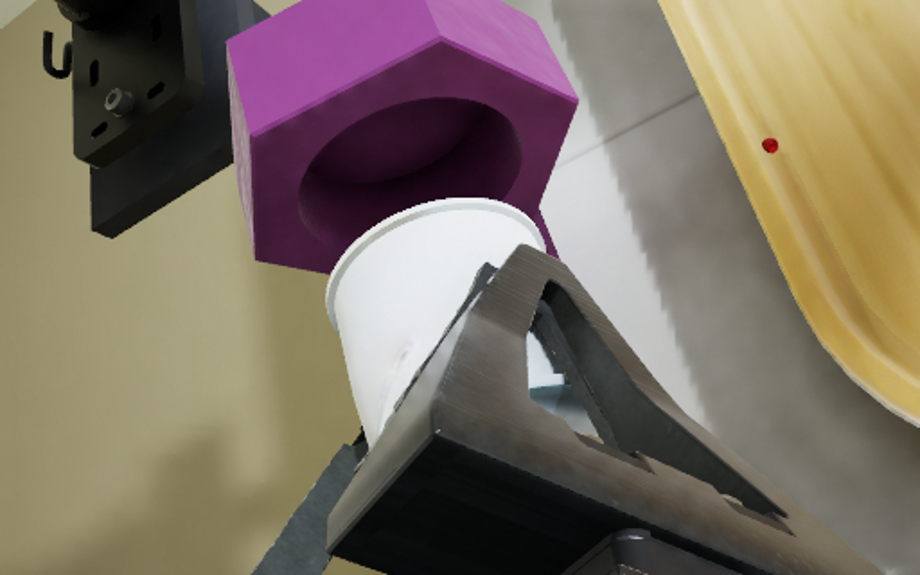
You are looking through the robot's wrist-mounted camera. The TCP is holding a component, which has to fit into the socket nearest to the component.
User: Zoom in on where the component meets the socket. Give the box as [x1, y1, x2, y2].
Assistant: [130, 0, 570, 440]
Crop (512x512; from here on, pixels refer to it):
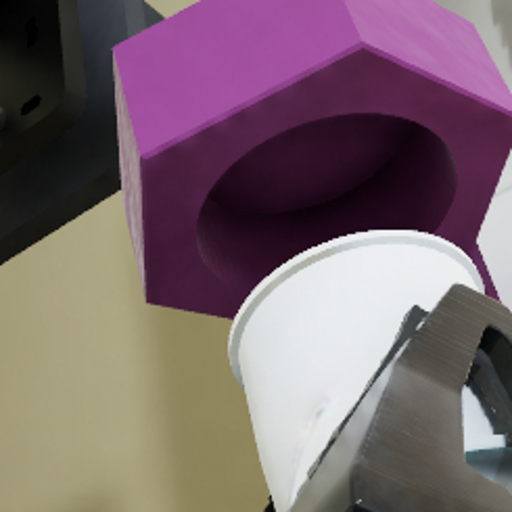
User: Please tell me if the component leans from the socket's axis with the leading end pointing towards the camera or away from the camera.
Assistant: away
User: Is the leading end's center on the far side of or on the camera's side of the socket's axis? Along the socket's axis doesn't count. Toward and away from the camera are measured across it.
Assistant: far side
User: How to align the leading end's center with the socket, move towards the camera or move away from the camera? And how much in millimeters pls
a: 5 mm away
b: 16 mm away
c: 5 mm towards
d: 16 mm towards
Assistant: c
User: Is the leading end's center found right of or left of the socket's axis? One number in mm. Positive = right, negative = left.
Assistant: -2
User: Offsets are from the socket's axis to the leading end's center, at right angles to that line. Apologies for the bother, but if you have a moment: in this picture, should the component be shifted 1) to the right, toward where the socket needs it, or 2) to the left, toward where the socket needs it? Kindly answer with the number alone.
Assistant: 1
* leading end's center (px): [358, 327]
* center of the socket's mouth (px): [330, 215]
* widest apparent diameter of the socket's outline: 271 px
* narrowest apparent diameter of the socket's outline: 169 px
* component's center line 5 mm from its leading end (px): [365, 346]
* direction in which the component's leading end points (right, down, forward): [-0.29, -0.73, 0.61]
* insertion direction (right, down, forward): [-0.31, -0.81, 0.50]
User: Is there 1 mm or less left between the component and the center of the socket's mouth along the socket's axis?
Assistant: no
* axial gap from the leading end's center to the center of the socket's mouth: 23 mm
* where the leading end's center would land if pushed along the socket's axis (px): [324, 233]
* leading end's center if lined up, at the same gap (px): [365, 309]
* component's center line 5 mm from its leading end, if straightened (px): [366, 348]
